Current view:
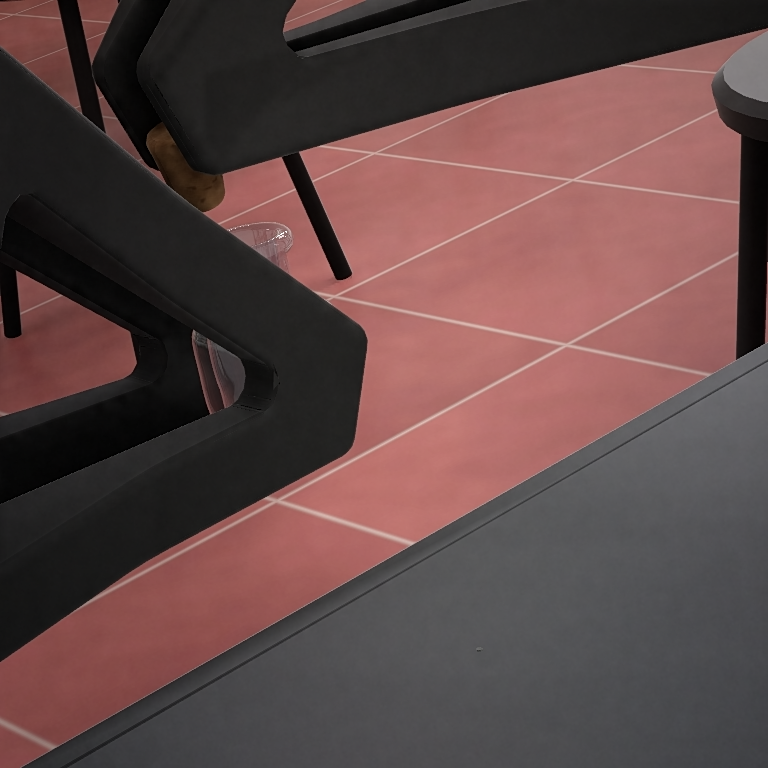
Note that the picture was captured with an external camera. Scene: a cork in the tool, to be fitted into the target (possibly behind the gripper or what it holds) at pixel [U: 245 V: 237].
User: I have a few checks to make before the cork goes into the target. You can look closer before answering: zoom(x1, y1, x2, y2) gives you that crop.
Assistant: zoom(100, 100, 340, 340)
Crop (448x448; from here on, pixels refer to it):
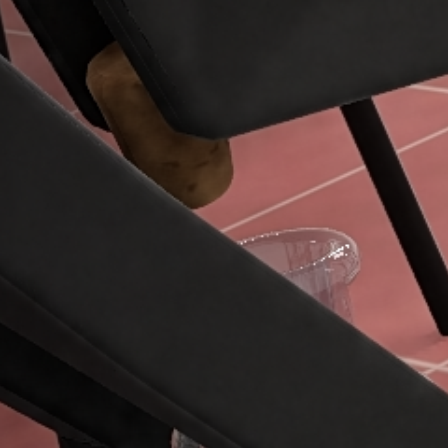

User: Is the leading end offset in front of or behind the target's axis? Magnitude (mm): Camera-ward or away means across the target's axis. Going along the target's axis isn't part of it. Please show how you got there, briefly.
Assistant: Leading end at (191, 196), target at (272, 255)
Gap along the axis ≈ 5.9 mm
Pushed straight in, it lands at (215, 289)
Its miss has a component of 19.3 px toward the viewer
Scale that way ≈ 5.0 px/mm
Offset = 19.3 / 5.0 = 3.9 mm
=> 3.9 mm in front

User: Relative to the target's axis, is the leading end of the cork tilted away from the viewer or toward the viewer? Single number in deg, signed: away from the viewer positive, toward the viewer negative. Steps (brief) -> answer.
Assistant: If it were straight, the cork would be seen about 74° from end-on
It's seen about 64° from end-on
Its back end leans 74 - 64 = 10° toward the viewer, so its leading end points away from the viewer
=> 10
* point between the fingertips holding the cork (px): (90, 46)
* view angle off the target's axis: 73°
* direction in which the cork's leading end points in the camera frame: [0.21, 0.83, 0.51]
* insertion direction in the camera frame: [0.21, 0.91, 0.36]
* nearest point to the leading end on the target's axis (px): (249, 163)
